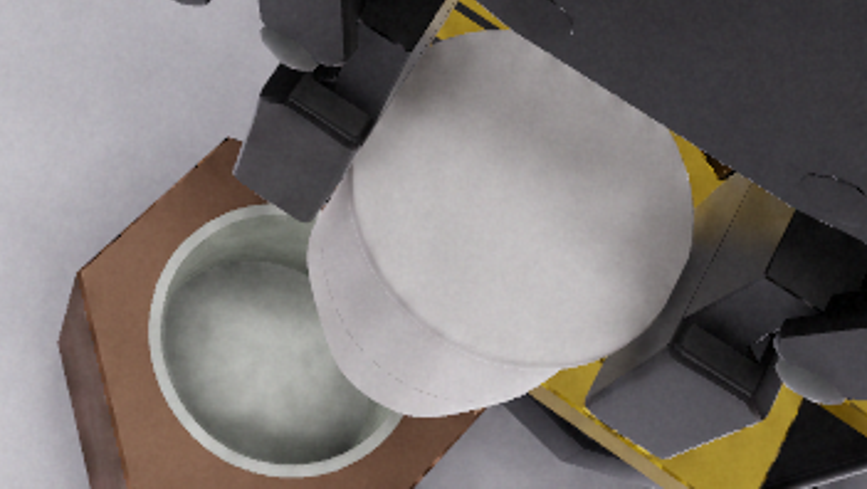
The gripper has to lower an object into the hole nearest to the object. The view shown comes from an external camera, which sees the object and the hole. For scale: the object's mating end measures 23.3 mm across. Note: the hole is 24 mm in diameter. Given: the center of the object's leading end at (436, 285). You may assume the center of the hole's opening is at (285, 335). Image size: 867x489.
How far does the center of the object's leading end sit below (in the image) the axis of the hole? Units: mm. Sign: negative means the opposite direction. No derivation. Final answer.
-0.6
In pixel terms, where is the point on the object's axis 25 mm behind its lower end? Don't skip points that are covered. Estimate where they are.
(520, 193)
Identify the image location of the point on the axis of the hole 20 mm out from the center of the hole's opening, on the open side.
(330, 275)
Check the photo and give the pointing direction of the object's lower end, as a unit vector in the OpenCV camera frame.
[-0.11, 0.45, 0.89]
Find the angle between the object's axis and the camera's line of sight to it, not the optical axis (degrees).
22°
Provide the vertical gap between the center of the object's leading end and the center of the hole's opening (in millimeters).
16.4 mm
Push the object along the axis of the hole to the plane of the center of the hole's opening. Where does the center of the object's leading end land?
(390, 333)
